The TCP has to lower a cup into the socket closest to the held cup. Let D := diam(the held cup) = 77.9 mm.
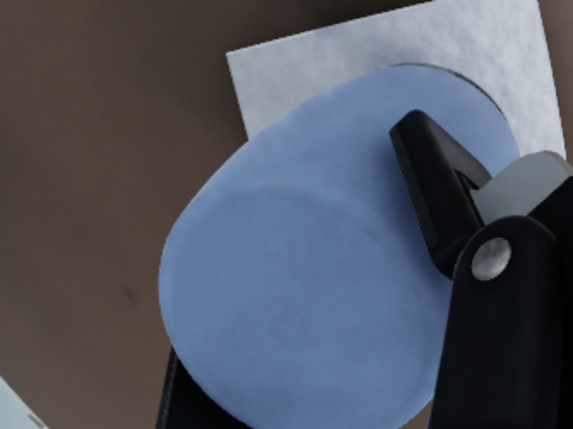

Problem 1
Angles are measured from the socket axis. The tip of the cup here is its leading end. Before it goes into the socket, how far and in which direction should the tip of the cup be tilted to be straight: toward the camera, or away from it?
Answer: 2° toward the camera
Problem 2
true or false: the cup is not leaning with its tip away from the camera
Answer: false
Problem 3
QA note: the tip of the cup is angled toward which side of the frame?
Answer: Right
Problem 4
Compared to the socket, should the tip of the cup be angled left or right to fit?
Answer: Left.
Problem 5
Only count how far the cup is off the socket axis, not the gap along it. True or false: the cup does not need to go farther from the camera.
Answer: False
